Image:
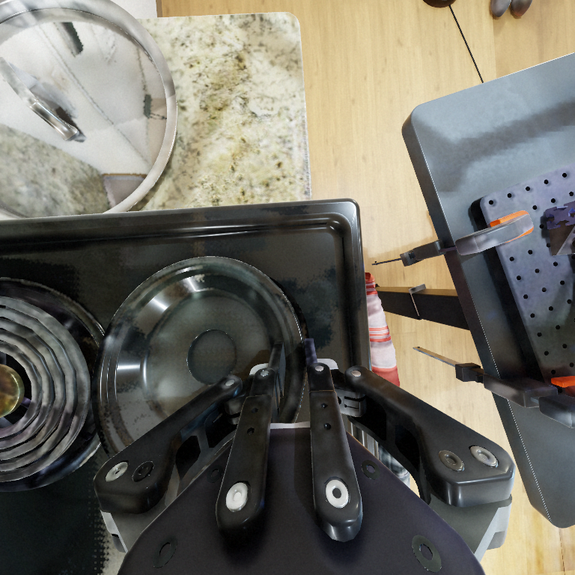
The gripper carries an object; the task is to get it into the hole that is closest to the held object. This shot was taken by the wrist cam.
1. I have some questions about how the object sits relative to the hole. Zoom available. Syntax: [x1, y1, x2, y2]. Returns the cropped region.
[90, 250, 380, 540]
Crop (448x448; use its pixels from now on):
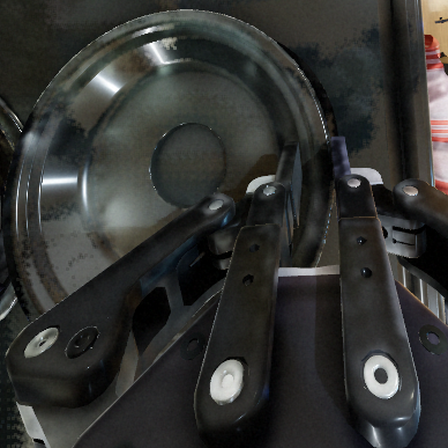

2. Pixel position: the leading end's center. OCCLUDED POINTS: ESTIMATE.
[191, 163]

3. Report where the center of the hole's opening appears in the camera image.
[220, 145]

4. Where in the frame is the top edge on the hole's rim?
[219, 26]

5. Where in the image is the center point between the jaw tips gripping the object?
[315, 156]

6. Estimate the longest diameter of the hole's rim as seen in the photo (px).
239

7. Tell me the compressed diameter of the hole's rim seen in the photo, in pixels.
236

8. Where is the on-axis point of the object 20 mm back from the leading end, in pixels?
[175, 165]

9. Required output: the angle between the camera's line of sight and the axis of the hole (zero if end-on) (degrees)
22.4

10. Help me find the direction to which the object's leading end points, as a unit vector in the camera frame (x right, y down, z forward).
[0.09, 0.29, 0.95]

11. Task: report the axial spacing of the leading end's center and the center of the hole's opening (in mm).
17.5

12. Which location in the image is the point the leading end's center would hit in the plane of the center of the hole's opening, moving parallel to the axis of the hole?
[200, 154]

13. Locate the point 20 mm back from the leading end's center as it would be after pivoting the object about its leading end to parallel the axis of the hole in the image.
[178, 176]

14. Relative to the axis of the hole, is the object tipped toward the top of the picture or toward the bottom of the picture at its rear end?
Up

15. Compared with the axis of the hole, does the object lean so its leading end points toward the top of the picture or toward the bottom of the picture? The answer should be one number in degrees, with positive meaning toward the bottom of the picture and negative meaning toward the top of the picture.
17.4

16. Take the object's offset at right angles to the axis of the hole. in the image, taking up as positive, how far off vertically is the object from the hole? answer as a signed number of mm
-5.9 mm

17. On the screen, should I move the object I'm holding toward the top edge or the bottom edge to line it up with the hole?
top

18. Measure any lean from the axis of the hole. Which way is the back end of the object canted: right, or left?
It's canted left.

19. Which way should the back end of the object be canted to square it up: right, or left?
It should be canted right.
